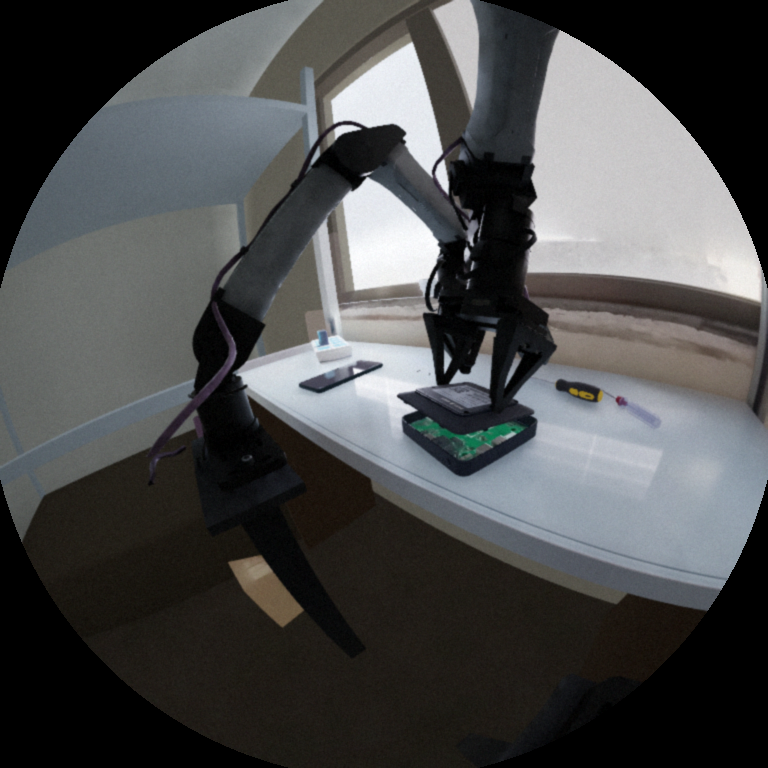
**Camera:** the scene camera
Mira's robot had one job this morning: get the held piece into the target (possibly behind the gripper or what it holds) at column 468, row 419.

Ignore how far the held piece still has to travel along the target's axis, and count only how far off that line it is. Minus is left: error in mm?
-4.1 mm
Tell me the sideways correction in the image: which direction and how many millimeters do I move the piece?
Right, 4.1 mm
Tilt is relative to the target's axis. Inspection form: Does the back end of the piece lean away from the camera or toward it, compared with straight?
The back end leans 6° away from the camera.
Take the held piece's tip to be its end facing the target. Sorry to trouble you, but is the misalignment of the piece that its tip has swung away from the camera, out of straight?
No
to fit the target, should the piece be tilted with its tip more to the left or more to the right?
right
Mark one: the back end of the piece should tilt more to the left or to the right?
left
